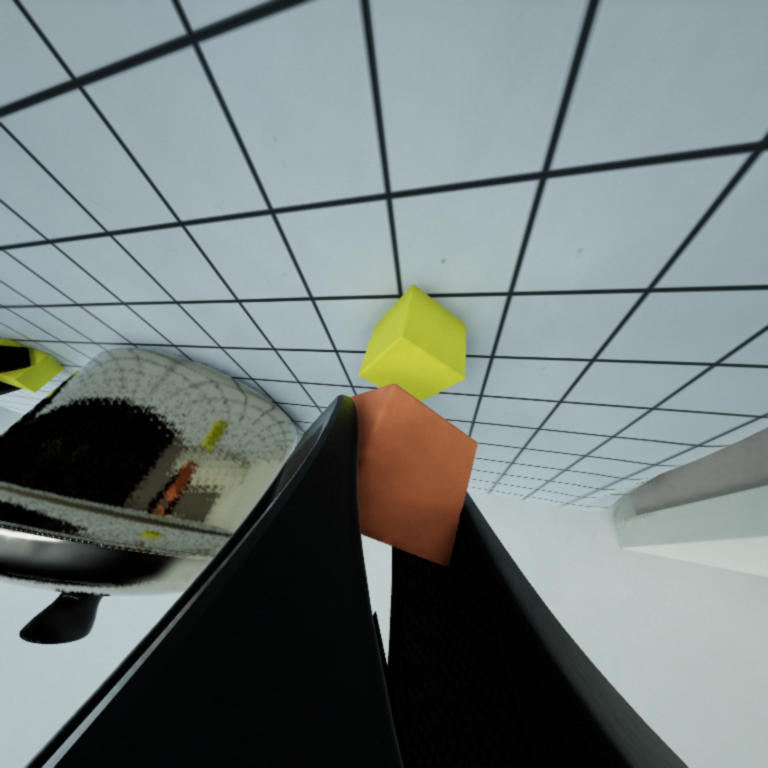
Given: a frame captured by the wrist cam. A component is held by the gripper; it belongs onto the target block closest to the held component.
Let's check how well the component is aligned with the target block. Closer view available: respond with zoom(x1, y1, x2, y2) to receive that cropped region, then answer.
zoom(240, 180, 700, 640)
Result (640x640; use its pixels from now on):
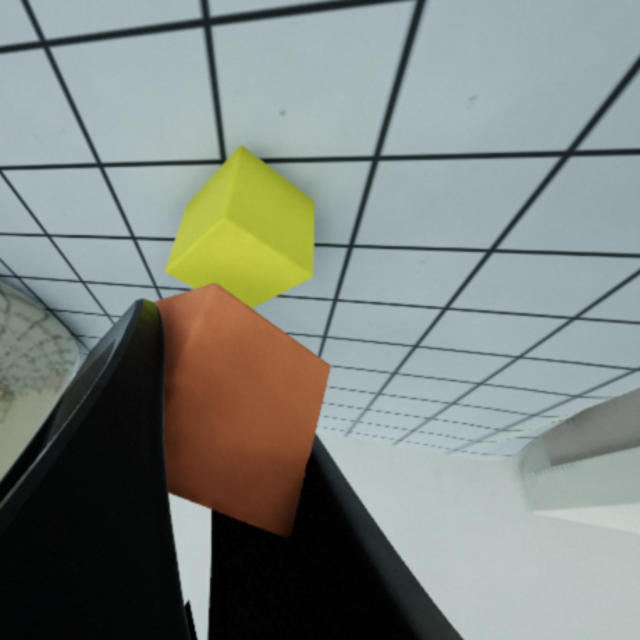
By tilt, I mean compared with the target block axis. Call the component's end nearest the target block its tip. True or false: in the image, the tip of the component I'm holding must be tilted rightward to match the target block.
False
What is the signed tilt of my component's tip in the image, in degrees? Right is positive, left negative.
11°
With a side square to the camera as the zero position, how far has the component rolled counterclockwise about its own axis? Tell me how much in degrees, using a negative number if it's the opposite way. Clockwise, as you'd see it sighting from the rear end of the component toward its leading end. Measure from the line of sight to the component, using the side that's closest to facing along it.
-32
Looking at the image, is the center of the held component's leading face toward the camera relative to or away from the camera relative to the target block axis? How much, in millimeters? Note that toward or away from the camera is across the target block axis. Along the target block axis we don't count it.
toward, 13.0 mm
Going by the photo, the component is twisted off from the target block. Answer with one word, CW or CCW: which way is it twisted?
CW
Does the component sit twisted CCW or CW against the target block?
It sits twisted 4° CW.
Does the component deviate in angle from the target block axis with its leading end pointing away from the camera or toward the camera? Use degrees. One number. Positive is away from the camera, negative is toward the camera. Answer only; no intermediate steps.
-8
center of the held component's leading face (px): (229, 331)
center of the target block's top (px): (234, 275)
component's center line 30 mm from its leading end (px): (178, 462)
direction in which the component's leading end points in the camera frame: [0.38, -0.83, 0.41]
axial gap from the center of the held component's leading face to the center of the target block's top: 26.1 mm
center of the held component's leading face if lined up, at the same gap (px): (220, 351)
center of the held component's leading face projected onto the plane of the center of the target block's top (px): (243, 249)
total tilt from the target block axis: 13°
